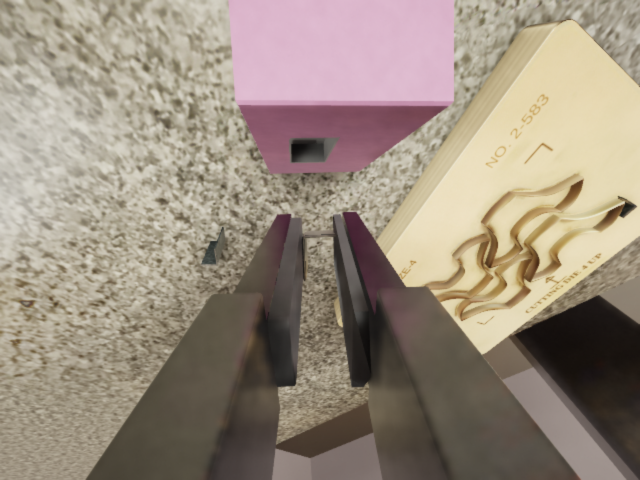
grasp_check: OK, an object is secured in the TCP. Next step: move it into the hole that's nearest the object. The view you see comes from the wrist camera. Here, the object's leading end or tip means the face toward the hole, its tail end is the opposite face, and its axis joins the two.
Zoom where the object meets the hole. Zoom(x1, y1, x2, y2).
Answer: zoom(180, 10, 490, 320)
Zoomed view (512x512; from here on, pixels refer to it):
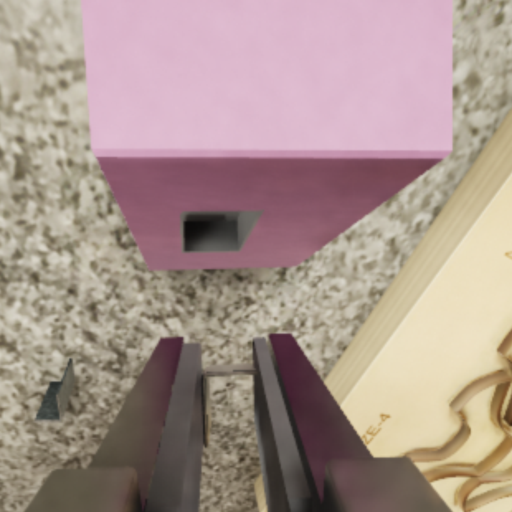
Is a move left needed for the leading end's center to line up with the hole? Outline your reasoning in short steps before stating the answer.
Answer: Leading end at (228, 367), hole at (215, 235)
Gap along the axis ≈ 26.8 mm
Pushed straight in, it lands at (221, 218)
Its miss has a component of 7.0 px right
Scale that way ≈ 5.19 px/mm
Offset = 7.0 / 5.19 = 1.3 mm
=> Yes
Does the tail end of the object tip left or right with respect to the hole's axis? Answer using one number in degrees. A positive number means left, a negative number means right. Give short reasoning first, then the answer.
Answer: Leading end at (228, 367)
10 mm back along its center line: (230, 420)
If it were straight, that would be at (231, 420)
The difference has a component of 0.4 px left
At about 5.37 px/mm, that's 0.4 / 5.37 = 0.1 mm
Its tail end leans asin(0.1 / 10) = 1° that way, so its leading end points right
=> 1
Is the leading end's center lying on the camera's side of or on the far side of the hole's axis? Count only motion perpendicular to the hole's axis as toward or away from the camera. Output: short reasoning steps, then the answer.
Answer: Leading end at (228, 367), hole at (215, 235)
Gap along the axis ≈ 26.8 mm
Pushed straight in, it lands at (221, 218)
Its miss has a component of 17.0 px towards the camera
Scale that way ≈ 1.47 px/mm
Offset = 17.0 / 1.47 = 11.6 mm
=> Camera's side
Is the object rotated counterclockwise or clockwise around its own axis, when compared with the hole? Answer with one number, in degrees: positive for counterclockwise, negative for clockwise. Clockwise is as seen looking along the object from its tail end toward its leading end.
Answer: 4
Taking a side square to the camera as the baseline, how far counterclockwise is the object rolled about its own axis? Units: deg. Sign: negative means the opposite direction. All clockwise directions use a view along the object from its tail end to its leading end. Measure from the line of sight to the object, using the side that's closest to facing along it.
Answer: -1
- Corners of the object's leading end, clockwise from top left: (205, 365), (249, 363), (260, 370), (200, 372)
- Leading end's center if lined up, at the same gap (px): (221, 364)
